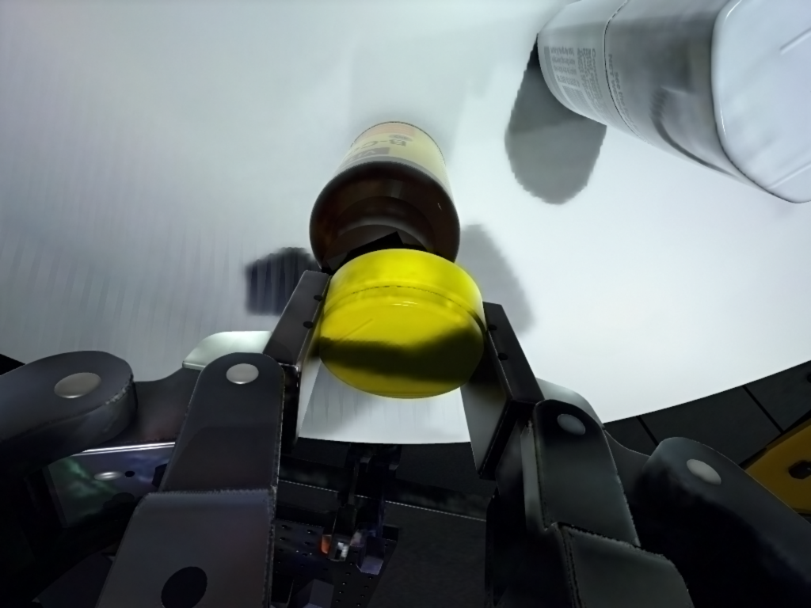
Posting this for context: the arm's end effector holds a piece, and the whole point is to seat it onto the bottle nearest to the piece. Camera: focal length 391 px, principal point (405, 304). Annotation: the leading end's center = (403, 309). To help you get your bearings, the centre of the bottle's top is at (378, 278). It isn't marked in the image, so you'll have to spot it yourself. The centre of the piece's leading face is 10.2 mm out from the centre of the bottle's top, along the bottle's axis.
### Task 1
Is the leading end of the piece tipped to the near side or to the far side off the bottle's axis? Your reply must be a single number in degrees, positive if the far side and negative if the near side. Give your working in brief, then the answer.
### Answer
If it were straight, the piece would be seen about 34° from end-on
It's seen about 48° from end-on
Its back end leans 48 - 34 = 14° to the far side, so its leading end points to the near side
So: -14

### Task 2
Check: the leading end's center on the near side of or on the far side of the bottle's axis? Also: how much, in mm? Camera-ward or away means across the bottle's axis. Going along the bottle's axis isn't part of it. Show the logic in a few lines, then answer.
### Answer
Leading end at (403, 309), bottle at (378, 278)
Gap along the axis ≈ 10.2 mm
Pushed straight on, it lands at (404, 288)
Its miss has a component of 7.5 px to the far side
Scale that way ≈ 3.14 px/mm
Offset = 7.5 / 3.14 = 2.4 mm
So: Far side, 2.4 mm

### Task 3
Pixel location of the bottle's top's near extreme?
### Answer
(382, 224)

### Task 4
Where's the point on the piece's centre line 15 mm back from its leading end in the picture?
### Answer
(398, 358)

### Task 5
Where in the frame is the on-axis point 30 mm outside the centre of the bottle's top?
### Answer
(366, 349)

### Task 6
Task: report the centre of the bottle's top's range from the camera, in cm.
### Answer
10.7 cm

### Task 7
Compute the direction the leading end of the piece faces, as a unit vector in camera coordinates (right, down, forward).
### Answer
[0.07, -0.73, 0.68]
